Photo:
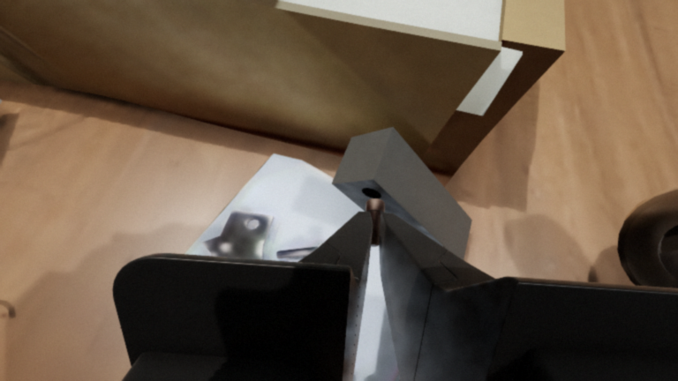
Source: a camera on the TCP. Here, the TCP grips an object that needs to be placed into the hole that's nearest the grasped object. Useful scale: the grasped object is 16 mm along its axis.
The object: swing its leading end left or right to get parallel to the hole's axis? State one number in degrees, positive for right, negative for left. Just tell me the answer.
16
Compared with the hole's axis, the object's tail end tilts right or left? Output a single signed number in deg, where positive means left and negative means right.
-16
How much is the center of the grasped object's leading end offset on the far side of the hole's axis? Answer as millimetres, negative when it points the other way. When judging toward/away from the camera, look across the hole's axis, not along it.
0
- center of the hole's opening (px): (371, 193)
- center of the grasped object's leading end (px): (375, 201)
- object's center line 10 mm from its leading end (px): (374, 227)
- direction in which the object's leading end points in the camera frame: [0.09, -0.91, 0.40]
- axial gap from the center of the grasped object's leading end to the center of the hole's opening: 3 mm
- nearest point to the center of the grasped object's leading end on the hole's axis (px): (369, 199)
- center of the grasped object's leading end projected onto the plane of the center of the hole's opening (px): (377, 195)
